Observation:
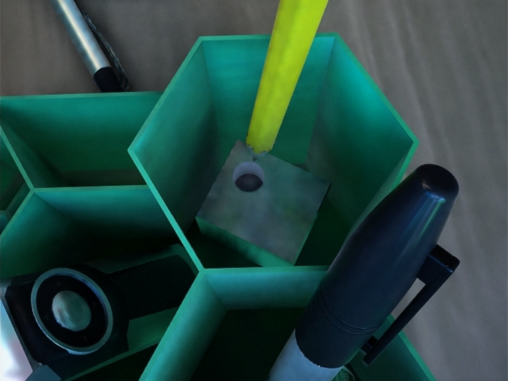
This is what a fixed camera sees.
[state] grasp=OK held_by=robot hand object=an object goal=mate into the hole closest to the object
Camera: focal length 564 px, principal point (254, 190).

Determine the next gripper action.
Swing the object's tail end 5.5° left, pivoting on its lower end. Shift the object 1.7 mm left. Then slide it straight in.

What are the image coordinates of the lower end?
(254, 160)

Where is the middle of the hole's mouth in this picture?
(248, 176)

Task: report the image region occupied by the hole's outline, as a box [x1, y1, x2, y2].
[232, 161, 264, 191]

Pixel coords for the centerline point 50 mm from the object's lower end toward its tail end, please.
(279, 79)

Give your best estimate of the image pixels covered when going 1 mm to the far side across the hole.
3.1

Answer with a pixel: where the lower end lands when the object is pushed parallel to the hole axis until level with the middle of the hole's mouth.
(254, 174)

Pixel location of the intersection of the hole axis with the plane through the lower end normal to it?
(248, 162)
